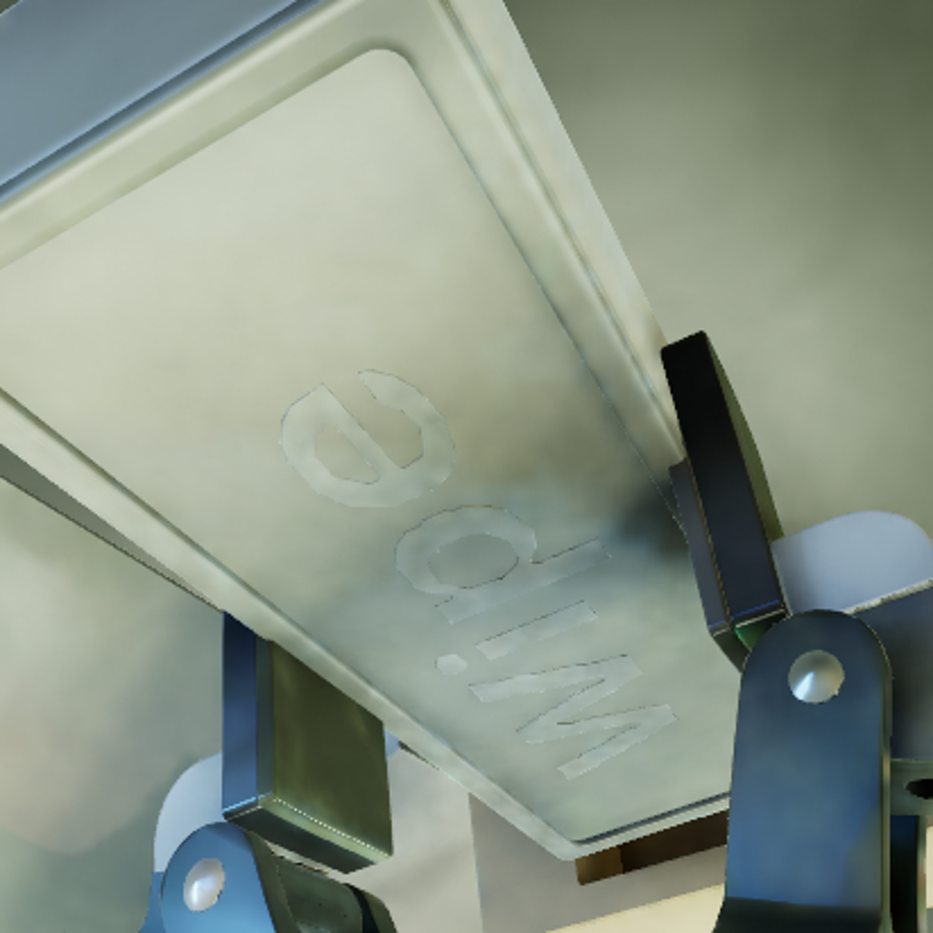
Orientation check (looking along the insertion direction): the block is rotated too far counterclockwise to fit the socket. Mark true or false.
True
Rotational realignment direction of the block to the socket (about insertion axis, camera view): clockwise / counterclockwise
clockwise
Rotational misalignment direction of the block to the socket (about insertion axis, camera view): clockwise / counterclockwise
counterclockwise
